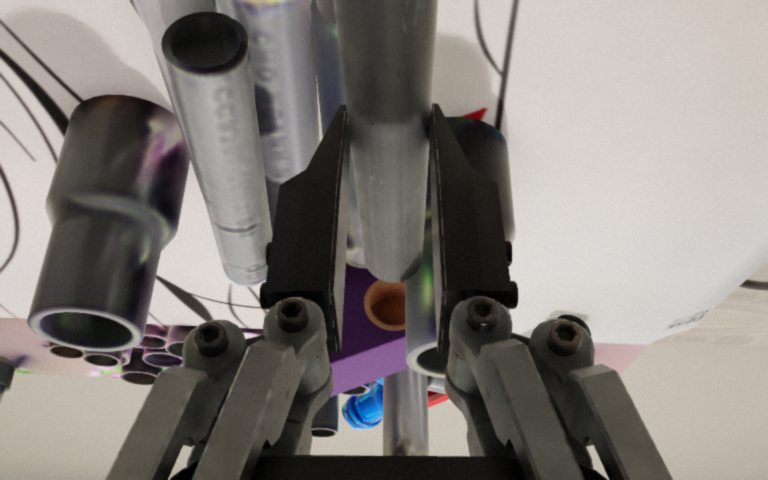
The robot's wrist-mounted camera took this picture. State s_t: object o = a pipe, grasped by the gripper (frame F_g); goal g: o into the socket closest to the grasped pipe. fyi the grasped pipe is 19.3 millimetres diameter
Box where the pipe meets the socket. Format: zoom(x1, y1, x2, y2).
zoom(230, 60, 560, 390)
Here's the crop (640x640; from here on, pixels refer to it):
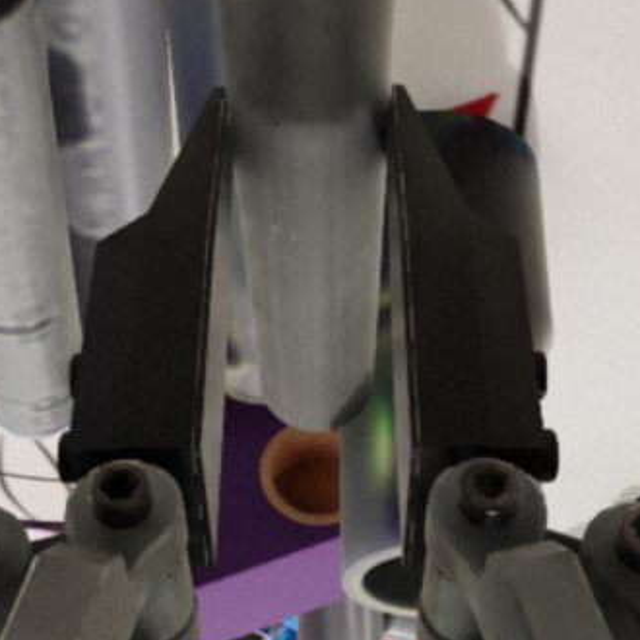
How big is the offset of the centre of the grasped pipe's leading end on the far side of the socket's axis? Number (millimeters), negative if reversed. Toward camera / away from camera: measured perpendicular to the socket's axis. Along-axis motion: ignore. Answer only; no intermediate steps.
-12.2
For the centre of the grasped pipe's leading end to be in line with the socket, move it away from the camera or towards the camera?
away
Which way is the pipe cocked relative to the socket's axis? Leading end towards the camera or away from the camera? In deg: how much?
6° away
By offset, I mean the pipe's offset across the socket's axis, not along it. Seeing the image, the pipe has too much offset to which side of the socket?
The left
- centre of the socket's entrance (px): [318, 471]
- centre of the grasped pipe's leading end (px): [316, 380]
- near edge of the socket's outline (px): [313, 514]
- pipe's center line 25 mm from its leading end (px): [314, 314]
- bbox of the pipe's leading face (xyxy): [260, 329, 373, 433]
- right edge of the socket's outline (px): [365, 476]
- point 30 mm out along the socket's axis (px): [325, 403]
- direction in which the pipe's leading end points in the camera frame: [0.02, 0.43, 0.90]
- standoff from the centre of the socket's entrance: 59.8 mm
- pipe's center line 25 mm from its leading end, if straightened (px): [323, 300]
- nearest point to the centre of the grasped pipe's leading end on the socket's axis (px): [333, 321]
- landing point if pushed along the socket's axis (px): [303, 523]
